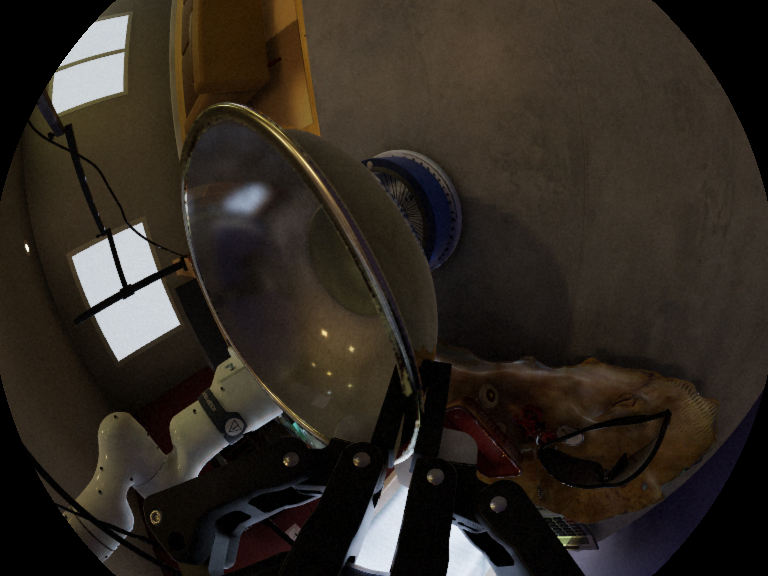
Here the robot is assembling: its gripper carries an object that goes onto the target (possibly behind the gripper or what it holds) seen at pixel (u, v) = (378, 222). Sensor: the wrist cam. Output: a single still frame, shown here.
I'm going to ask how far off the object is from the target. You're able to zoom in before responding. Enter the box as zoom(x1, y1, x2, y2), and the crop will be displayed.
zoom(250, 90, 560, 400)
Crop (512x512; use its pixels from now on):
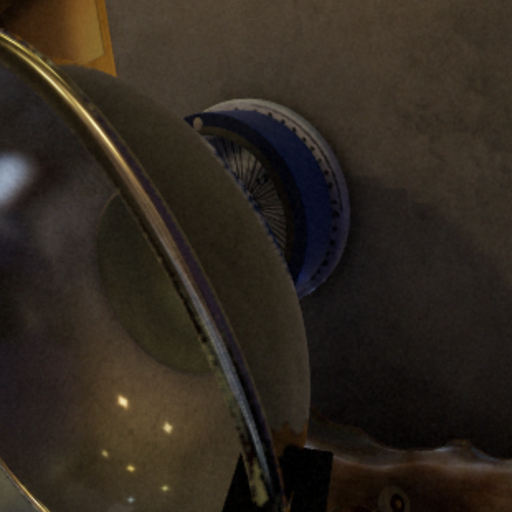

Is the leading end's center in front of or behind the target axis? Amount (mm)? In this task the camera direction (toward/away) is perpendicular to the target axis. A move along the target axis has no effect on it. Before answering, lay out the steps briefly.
Leading end at (163, 284), target at (211, 219)
Gap along the axis ≈ 35.4 mm
Pushed straight on, it lands at (218, 256)
Its miss has a component of 9.4 px away from the viewer
Scale that way ≈ 1.65 px/mm
Offset = 9.4 / 1.65 = 5.7 mm
Answer: Behind, 5.7 mm

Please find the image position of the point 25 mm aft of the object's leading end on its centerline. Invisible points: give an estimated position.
(116, 309)

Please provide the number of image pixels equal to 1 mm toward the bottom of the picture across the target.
2.3

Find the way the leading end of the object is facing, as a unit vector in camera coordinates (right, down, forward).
[0.60, -0.43, 0.68]

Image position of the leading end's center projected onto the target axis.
(154, 242)

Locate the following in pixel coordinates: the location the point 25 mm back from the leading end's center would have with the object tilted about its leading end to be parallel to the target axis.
(116, 308)
